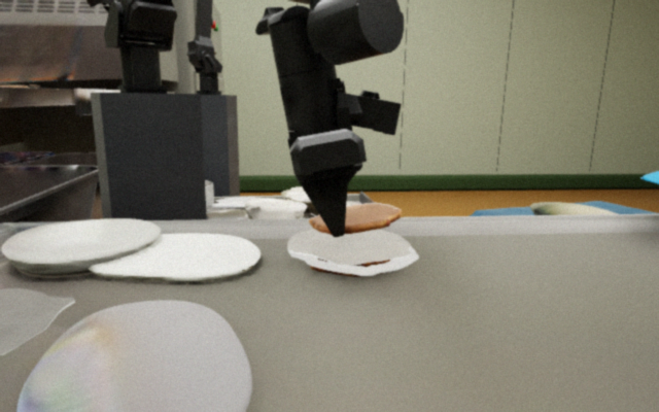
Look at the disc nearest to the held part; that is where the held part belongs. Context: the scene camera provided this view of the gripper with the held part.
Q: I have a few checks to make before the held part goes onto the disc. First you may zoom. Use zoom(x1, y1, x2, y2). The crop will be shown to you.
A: zoom(240, 170, 470, 400)
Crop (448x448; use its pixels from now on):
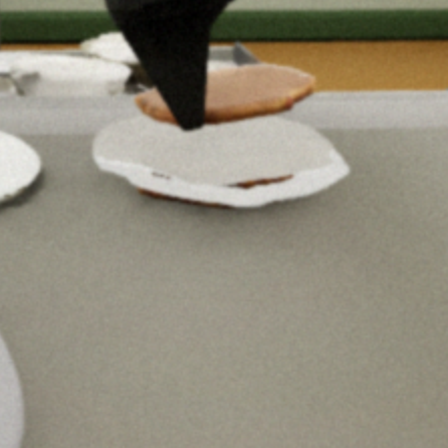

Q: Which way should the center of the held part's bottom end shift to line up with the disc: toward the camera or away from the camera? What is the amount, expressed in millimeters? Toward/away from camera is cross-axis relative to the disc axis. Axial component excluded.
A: Can't tell exactly from this view: probably between 10 mm toward and 5 mm away. A closer look or another angle would help.

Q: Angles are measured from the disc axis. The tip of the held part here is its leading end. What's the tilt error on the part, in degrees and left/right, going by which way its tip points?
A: 10° right

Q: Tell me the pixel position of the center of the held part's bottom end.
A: [224, 99]

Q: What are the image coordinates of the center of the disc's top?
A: [213, 139]

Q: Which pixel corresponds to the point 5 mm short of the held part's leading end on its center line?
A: [222, 91]

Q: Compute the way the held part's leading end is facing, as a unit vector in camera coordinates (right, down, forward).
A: [0.16, 0.96, 0.23]

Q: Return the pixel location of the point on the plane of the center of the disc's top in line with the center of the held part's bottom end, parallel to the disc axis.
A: [223, 136]

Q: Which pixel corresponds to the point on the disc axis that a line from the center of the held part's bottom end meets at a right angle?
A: [214, 102]
